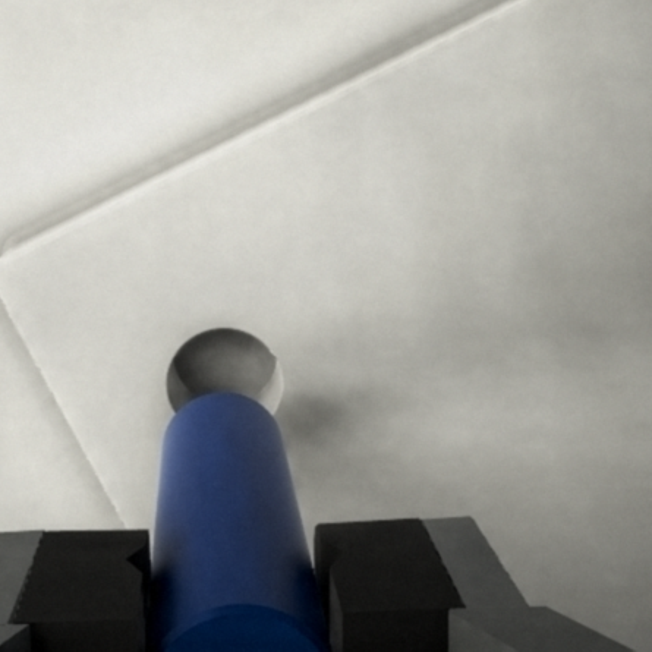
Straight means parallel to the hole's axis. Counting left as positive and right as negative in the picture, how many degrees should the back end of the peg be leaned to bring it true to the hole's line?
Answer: 2.1°
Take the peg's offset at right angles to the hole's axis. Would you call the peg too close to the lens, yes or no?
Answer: No
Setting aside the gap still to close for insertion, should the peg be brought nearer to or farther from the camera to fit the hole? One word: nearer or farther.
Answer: nearer
